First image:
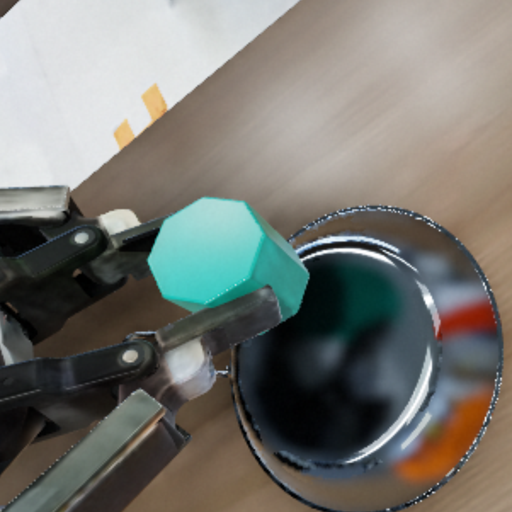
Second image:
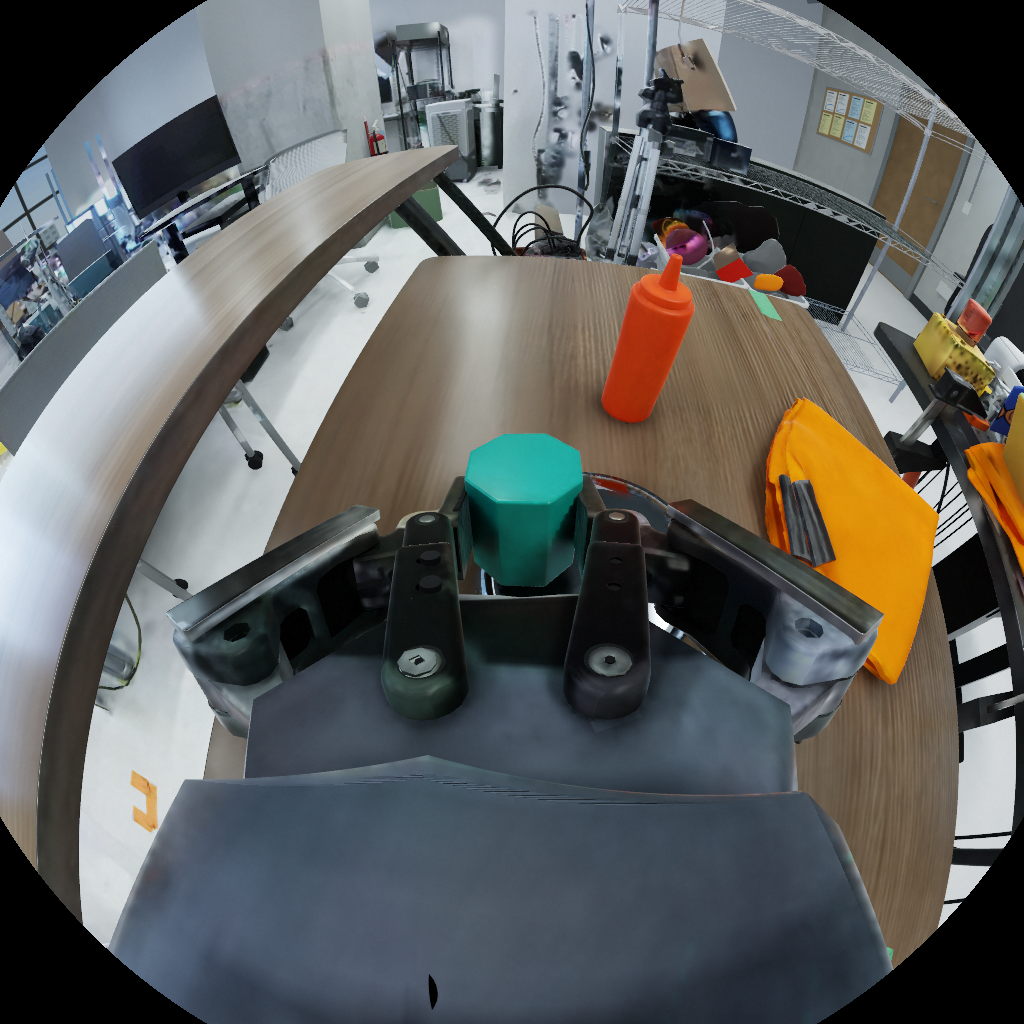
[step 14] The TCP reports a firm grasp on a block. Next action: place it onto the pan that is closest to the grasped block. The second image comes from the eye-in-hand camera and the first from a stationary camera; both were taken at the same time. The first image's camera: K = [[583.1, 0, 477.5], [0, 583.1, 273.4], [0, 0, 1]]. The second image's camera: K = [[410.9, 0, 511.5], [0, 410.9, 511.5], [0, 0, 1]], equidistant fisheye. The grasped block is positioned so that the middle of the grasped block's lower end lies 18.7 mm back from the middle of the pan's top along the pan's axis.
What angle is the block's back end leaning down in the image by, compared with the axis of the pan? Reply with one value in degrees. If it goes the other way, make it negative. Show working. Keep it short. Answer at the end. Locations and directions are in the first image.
Leading end at (260,287)
30 mm back along its center line: (220,259)
If it were straight, that would be at (202,274)
The difference has a component of 17.6 px up in the image
At about 2.9 px/mm, that's 17.6 / 2.9 = 6.1 mm
Its back end leans asin(6.1 / 30) = 12° that way, so its leading end points down in the image
=> -12

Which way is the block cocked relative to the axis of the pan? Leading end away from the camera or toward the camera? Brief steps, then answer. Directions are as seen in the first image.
Leading end at (260,287)
30 mm back along its center line: (220,259)
If it were straight, that would be at (202,274)
The difference has a component of 12.7 px toward the camera
At about 2.28 px/mm, that's 12.7 / 2.28 = 5.6 mm
Its back end leans asin(5.6 / 30) = 11° that way, so its leading end points away from the camera
=> Away

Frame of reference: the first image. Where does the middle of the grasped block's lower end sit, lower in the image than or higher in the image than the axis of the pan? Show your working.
Leading end at (260,287), pan at (326,352)
Gap along the axis ≈ 18.7 mm
Pushed straight on, it lands at (289,293)
Its miss has a component of 52.2 px up in the image
Scale that way ≈ 2.44 px/mm
Offset = 52.2 / 2.44 = 21.4 mm
=> Higher

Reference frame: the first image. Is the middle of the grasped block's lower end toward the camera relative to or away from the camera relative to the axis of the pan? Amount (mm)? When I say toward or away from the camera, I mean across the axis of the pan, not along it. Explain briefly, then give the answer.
The first image: leading end at (260,287), pan at (326,352)
The second image: leading end at (524,547), pan at (597,565)
Let g be the gap along the axis, d the offset away from the first image's camera, and s the offset downward in the first image
s ≈ -21.4 mm
In the first image it looks 27.9 mm out along the axis: 0.55 g + 0.83 d + 0.07 s = 27.9
In the second image it looks -4.1 mm out along the axis: 0.44 g - 0.84 d - 0.33 s = -4.1
Solving: g = 18.7 mm, d = 23.1 mm
=> 23.1 mm away
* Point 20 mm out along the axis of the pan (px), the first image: (295,350)
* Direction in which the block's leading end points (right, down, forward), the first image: [0.10, 0.34, 0.93]
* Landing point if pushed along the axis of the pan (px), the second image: (524,567)
